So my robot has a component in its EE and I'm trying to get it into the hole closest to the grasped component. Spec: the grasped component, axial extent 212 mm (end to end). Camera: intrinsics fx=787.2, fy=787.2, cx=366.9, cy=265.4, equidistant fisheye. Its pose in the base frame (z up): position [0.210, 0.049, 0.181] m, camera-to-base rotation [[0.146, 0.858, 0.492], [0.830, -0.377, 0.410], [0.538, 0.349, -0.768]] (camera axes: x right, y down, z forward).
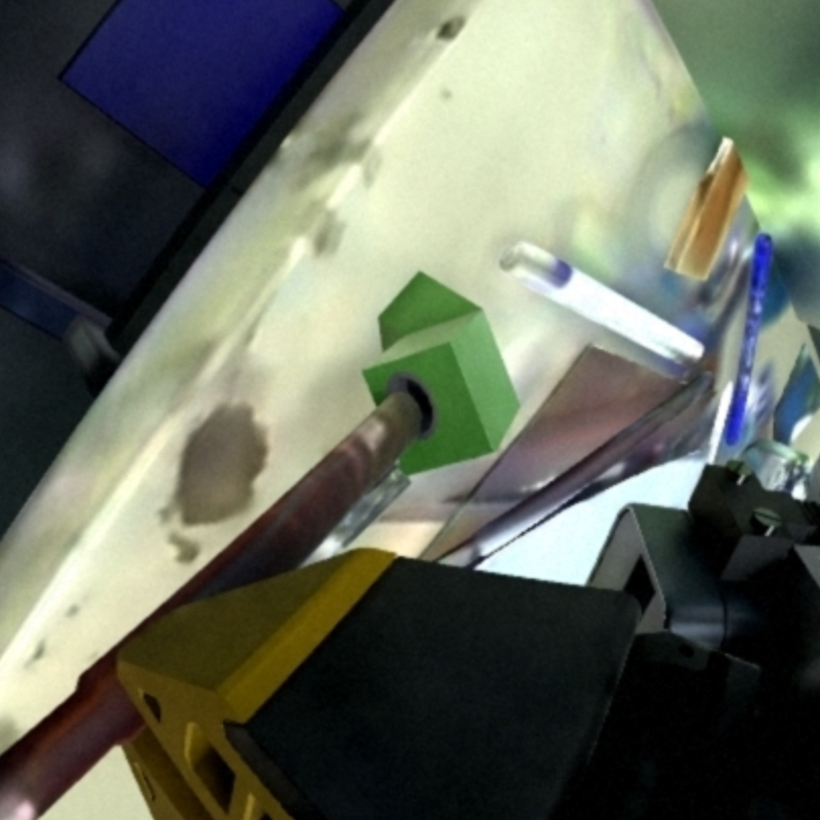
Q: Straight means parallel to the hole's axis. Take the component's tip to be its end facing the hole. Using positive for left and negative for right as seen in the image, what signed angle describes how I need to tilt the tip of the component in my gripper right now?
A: 4.2°
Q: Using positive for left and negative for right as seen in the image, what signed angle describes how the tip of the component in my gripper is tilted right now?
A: -4.2°
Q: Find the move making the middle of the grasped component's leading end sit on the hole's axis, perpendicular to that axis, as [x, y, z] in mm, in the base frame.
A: [0.0, -0.1, -0.2]
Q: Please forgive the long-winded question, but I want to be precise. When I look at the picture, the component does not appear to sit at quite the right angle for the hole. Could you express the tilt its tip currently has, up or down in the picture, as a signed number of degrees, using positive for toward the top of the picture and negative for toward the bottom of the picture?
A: +4.2°
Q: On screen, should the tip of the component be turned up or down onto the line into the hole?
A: down
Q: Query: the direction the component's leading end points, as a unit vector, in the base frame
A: [0.29, 0.80, -0.52]
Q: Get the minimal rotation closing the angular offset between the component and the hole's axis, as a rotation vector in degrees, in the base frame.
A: [-4, -1, -4]
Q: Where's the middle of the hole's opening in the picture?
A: (411, 406)
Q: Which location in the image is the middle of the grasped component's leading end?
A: (409, 409)
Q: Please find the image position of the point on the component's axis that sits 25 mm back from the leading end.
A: (367, 452)
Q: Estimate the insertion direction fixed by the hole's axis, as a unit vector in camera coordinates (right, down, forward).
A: [0.36, -0.17, 0.92]
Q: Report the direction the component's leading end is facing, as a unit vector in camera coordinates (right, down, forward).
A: [0.43, -0.24, 0.87]
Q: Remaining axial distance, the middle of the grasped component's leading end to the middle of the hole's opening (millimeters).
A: 2.2 mm
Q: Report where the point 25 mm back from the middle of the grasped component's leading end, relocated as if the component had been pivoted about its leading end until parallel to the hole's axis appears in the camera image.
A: (375, 446)
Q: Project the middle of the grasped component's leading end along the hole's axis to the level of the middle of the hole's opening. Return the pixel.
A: (412, 406)
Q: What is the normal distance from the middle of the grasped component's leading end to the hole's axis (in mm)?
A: 0.2
